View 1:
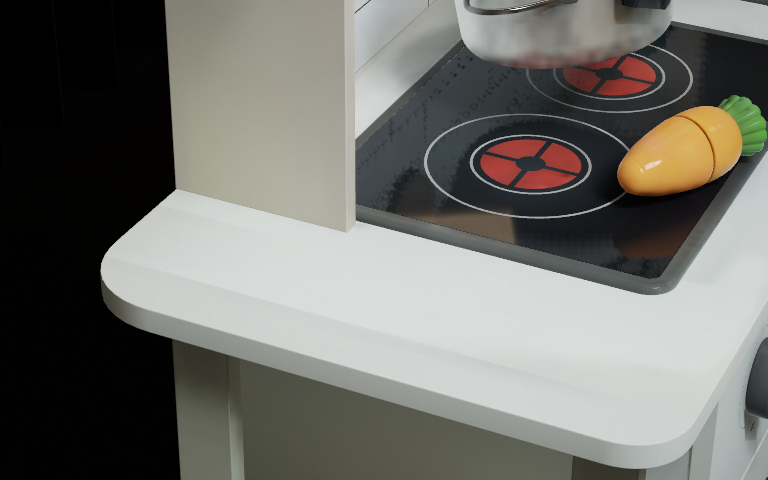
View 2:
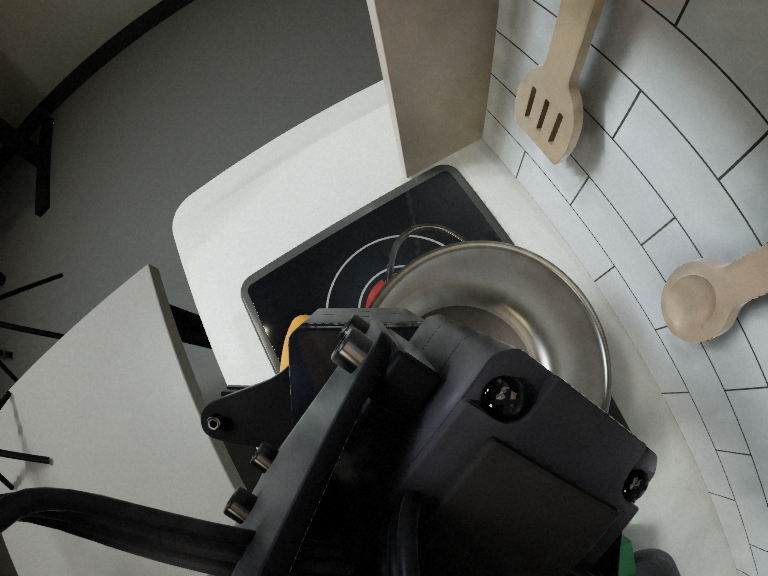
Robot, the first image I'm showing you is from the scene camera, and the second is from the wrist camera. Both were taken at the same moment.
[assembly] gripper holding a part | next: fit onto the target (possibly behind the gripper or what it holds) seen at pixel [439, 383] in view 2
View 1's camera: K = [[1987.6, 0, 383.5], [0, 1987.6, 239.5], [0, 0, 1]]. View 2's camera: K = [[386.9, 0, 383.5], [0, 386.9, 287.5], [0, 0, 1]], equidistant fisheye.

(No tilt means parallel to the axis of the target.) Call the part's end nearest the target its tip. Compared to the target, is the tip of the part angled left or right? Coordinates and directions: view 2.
Left.

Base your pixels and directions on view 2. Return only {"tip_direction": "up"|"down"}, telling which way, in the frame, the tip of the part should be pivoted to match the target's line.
{"tip_direction": "up"}

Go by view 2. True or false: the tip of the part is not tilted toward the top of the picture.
True

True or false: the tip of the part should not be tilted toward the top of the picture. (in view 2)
False

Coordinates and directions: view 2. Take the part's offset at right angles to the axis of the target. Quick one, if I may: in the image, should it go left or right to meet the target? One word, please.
left
